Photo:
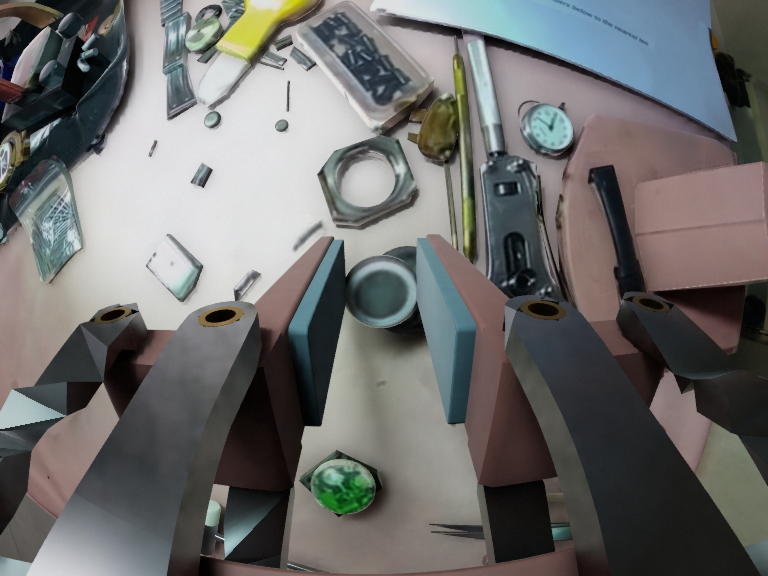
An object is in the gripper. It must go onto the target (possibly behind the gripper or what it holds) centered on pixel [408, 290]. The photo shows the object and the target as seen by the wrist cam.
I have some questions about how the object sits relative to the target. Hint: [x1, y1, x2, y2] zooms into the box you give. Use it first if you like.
[270, 170, 480, 380]
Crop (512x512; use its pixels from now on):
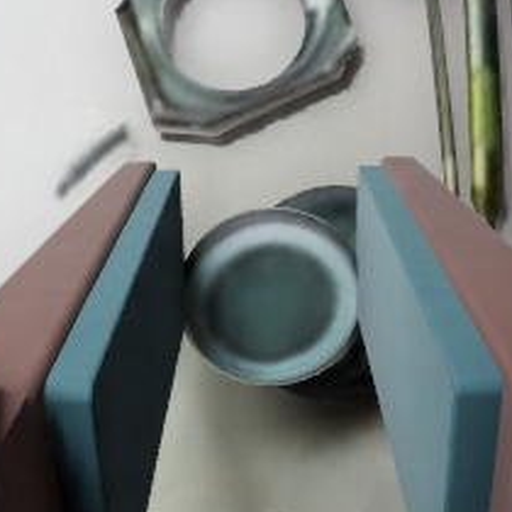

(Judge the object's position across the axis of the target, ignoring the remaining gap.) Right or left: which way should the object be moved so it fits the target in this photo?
right

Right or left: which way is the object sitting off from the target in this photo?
left

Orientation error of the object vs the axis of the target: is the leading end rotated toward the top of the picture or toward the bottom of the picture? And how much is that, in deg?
Unclear from this view: probably between 44.0 deg up and 15.0 deg up. I'd look again from closer, or from another side.
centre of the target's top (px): [337, 294]
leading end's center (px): [271, 295]
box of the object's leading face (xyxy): [179, 206, 364, 377]
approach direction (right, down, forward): [0.00, 0.01, 1.00]
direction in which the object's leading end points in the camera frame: [-0.02, -0.34, 0.94]

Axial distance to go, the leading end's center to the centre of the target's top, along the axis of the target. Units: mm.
Can't tell exactly when looking along the axis: roughly 13 to 28 mm. A side view would help.
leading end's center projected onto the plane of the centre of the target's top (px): [272, 295]
